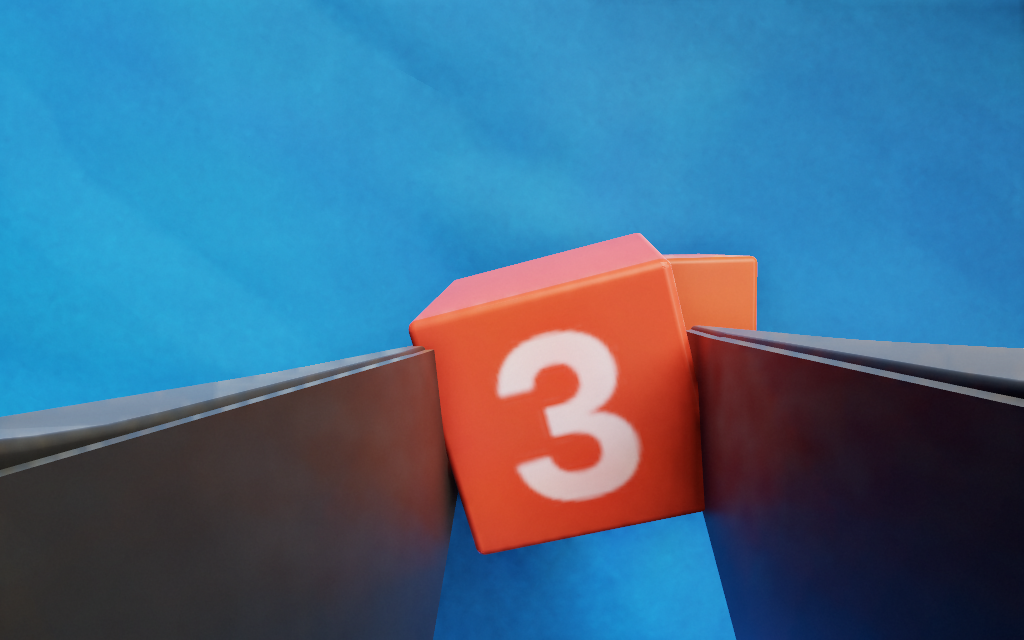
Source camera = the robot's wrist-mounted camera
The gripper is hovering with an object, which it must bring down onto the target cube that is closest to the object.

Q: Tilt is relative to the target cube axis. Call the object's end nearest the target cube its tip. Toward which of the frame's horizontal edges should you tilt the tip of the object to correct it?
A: Toward the bottom edge

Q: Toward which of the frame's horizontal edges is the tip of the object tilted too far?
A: Toward the top edge

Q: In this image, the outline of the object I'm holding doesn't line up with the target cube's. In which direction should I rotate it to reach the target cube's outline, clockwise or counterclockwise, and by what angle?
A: Clockwise, 14°.

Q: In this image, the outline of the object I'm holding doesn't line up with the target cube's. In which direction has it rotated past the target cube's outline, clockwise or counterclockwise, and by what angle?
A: Counterclockwise, 14°.

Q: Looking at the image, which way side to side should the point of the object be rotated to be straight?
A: Left

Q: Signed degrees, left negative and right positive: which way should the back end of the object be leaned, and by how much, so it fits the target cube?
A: +7°

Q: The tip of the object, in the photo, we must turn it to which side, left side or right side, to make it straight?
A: left

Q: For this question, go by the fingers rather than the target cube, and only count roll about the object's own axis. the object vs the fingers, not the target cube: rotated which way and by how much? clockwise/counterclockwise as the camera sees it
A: counterclockwise, 11°

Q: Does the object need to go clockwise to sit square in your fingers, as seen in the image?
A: Yes

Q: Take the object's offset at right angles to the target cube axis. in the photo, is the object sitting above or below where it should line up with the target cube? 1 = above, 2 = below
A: 1

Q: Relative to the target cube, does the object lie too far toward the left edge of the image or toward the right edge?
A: It lies too far toward the left edge.
